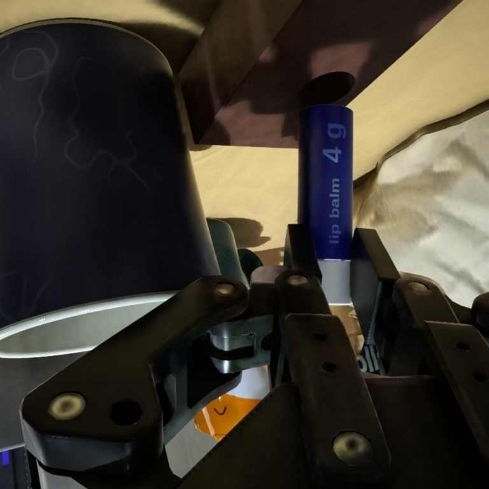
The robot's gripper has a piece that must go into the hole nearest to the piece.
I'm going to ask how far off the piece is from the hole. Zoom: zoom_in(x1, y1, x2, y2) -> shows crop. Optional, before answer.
zoom_in(199, 0, 489, 290)
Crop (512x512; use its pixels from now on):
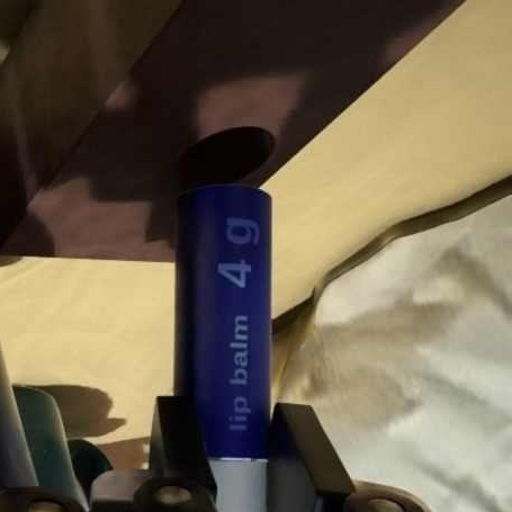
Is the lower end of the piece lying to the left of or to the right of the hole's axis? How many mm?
left, 2.5 mm
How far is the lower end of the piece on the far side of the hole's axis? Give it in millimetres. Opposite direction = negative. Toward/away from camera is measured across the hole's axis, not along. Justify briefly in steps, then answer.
Leading end at (223, 199), hole at (224, 159)
Gap along the axis ≈ 5.0 mm
Pushed straight in, it lands at (216, 177)
Its miss has a component of 15.0 px further from the camera
Scale that way ≈ 2.49 px/mm
Offset = 15.0 / 2.49 = 6.0 mm
=> +6.0
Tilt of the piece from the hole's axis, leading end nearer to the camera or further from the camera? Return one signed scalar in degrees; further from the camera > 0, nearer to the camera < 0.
-7
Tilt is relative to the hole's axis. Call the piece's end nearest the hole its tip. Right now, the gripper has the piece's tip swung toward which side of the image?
Right
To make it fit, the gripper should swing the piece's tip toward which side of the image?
Left
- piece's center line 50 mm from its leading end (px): (221, 449)
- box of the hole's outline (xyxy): [174, 126, 275, 188]
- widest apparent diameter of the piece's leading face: 96 px
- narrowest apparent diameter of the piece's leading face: 32 px
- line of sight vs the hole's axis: 61 degrees
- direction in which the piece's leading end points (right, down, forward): [0.02, -1.00, 0.07]
